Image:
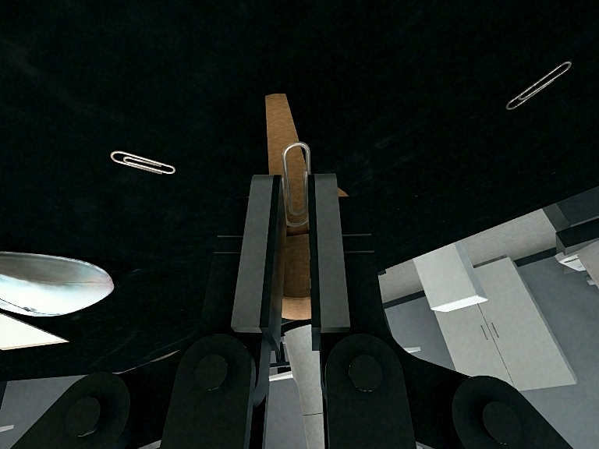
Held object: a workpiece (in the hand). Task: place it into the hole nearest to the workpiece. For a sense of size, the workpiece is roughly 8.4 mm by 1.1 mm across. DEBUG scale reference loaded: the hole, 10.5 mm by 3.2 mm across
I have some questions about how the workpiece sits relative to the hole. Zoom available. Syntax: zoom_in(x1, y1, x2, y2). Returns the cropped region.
zoom_in(220, 130, 360, 270)
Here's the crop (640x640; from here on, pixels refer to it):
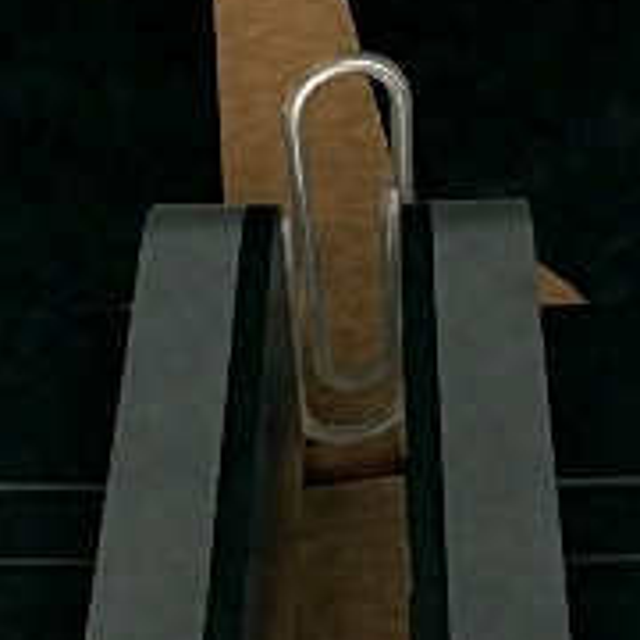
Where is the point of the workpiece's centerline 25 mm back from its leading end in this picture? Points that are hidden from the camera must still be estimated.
[338, 125]
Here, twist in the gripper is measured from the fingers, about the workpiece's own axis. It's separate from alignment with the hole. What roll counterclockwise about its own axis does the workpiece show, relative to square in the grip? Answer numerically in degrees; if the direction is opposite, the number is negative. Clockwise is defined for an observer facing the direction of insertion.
+16.0
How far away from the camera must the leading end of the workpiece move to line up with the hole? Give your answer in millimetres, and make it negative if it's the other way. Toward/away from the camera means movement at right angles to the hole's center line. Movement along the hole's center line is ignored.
+2.8
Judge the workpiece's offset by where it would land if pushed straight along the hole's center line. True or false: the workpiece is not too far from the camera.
True
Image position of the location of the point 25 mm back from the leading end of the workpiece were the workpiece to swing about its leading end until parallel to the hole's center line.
[352, 199]
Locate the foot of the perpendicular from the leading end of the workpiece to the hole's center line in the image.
[354, 401]
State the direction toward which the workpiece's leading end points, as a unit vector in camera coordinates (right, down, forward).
[0.03, 0.64, 0.76]
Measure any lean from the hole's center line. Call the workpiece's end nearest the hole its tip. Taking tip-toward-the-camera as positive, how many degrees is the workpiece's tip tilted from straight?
12.0 degrees
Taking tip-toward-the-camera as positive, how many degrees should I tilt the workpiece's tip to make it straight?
-12.0 degrees
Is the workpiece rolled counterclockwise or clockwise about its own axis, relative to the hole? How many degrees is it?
Counterclockwise, 6.9 degrees
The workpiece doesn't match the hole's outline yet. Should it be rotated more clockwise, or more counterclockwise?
It should be rotated more clockwise.
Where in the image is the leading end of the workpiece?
[356, 439]
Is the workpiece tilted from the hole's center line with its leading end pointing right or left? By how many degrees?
Right, 1.5 degrees
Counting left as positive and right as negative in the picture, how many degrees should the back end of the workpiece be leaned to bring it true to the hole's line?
-1.5°
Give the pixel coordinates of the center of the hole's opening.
[355, 460]
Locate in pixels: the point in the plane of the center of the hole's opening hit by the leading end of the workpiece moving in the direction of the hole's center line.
[357, 495]
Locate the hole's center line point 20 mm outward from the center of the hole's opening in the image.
[352, 304]
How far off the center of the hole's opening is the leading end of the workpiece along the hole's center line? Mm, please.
8.5 mm
